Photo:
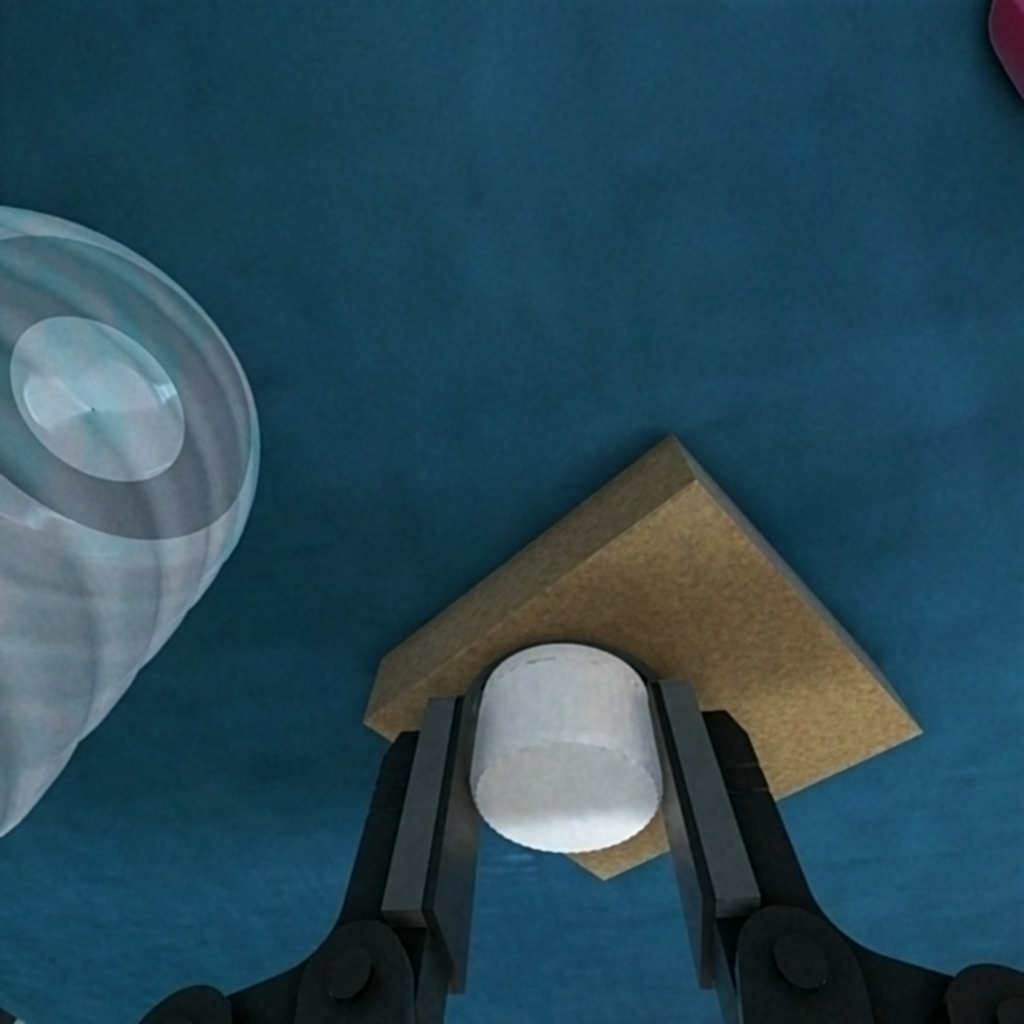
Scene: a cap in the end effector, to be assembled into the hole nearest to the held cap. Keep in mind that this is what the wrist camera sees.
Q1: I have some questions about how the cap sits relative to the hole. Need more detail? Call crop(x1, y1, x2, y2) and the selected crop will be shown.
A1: crop(420, 500, 750, 830)
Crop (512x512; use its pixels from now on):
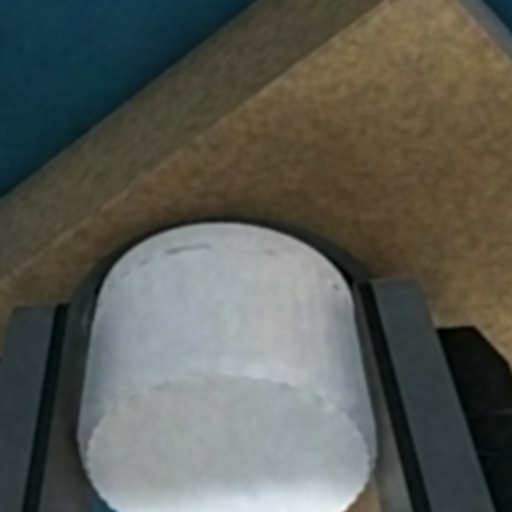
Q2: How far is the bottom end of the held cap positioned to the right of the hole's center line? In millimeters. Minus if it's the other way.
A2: -0.3
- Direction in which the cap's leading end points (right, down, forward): [0.04, -0.51, 0.86]
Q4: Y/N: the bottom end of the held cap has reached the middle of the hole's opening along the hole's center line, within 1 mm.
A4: Yes
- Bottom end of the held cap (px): (222, 317)
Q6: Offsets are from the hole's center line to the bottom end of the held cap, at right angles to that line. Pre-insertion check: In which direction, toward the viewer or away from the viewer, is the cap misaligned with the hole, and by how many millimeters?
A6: Toward the viewer, 5.0 mm
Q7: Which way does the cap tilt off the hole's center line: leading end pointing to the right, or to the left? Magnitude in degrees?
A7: Right, 1°
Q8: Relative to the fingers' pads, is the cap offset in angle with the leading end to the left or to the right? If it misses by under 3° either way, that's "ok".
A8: ok
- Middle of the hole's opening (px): (226, 339)
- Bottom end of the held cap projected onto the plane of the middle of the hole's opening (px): (222, 312)
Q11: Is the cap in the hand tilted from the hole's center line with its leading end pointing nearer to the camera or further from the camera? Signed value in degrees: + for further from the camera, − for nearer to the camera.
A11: 0
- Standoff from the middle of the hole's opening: 0.8 mm
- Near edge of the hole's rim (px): (220, 230)
